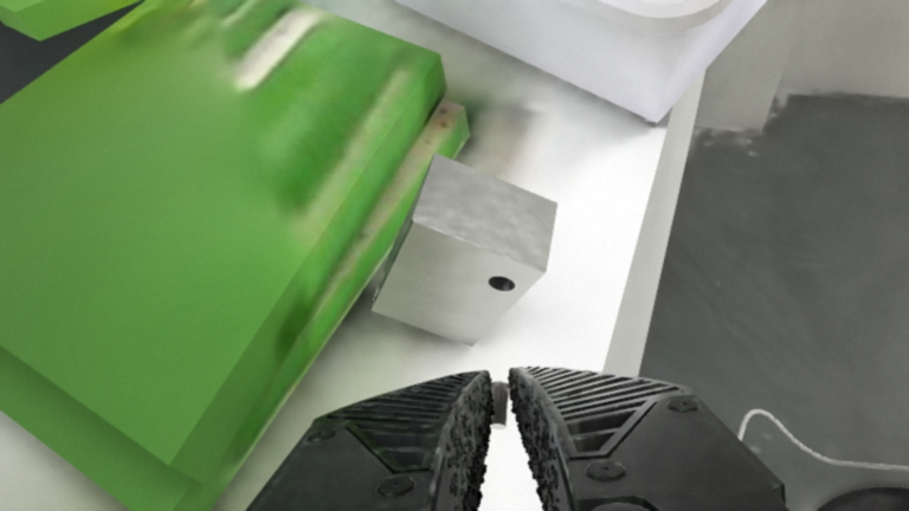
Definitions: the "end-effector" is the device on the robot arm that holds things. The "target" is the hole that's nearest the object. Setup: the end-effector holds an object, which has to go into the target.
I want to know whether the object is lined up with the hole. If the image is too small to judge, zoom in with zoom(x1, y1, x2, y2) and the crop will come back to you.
zoom(340, 201, 650, 511)
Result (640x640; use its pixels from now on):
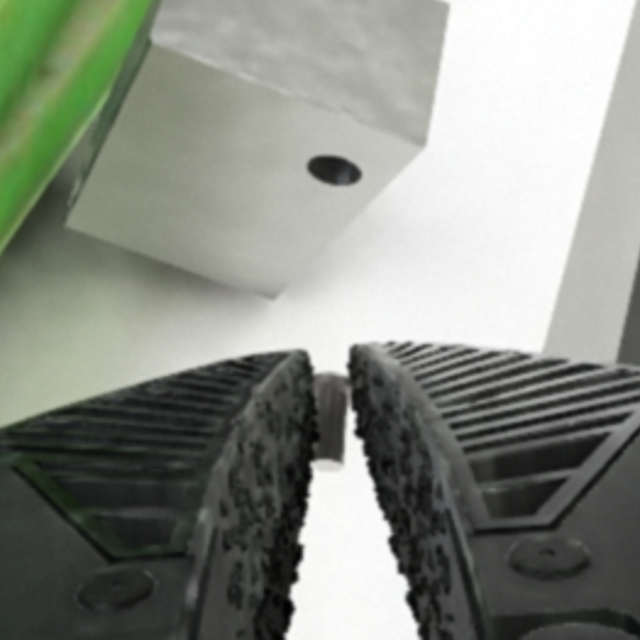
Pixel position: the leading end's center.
(333, 380)
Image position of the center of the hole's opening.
(334, 170)
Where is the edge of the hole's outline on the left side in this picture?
(306, 165)
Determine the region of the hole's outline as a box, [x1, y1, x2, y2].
[306, 155, 361, 185]
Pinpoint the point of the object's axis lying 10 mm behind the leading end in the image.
(328, 458)
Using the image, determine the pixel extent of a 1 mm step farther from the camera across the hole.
3.5
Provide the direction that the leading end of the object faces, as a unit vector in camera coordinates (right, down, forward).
[0.11, -0.78, 0.62]
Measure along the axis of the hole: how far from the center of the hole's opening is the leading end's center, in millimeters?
35 mm
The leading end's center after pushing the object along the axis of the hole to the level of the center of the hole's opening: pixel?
(379, 147)
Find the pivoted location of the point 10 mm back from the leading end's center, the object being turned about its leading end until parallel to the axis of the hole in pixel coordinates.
(318, 458)
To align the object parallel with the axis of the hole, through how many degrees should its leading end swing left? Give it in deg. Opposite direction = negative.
-6
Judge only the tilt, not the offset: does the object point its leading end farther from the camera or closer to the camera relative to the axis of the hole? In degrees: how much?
5° farther
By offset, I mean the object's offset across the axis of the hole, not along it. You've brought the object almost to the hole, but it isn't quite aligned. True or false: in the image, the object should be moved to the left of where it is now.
True
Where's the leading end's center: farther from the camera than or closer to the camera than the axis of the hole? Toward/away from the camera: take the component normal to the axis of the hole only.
closer
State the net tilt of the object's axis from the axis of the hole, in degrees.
8
